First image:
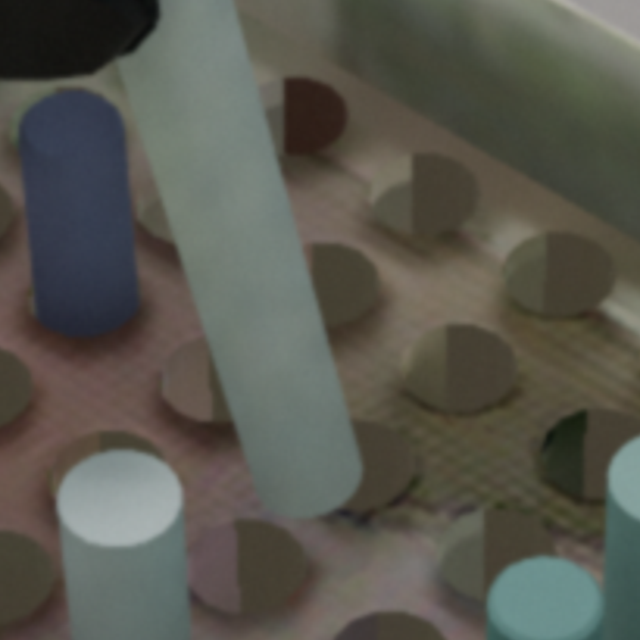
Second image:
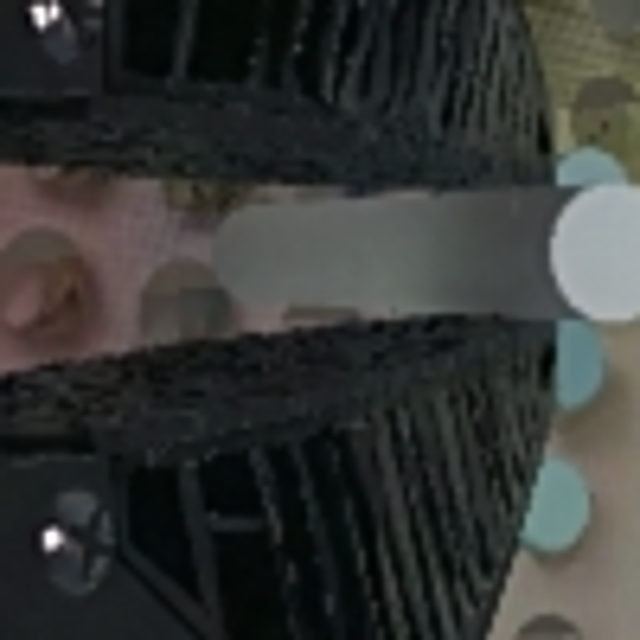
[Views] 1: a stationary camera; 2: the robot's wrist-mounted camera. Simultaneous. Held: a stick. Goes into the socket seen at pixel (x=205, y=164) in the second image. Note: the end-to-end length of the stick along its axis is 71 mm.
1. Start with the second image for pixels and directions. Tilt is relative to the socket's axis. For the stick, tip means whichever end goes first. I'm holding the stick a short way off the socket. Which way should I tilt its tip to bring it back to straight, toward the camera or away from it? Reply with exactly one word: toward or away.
toward
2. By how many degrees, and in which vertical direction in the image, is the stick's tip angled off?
2° up
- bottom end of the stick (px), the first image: [310, 480]
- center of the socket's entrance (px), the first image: [355, 464]
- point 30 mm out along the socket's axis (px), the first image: [349, 188]
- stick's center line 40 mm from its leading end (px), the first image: [191, 86]
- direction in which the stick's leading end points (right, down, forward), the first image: [0.16, 0.68, 0.72]
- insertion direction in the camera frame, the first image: [-0.01, 0.67, 0.74]
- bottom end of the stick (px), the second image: [253, 253]
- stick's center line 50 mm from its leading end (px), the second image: [485, 253]
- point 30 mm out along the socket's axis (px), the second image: [381, 129]
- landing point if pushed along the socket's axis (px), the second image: [215, 259]
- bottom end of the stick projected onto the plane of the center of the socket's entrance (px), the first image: [312, 541]
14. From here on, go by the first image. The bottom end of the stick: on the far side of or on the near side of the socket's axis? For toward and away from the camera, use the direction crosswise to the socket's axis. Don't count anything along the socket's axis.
near side
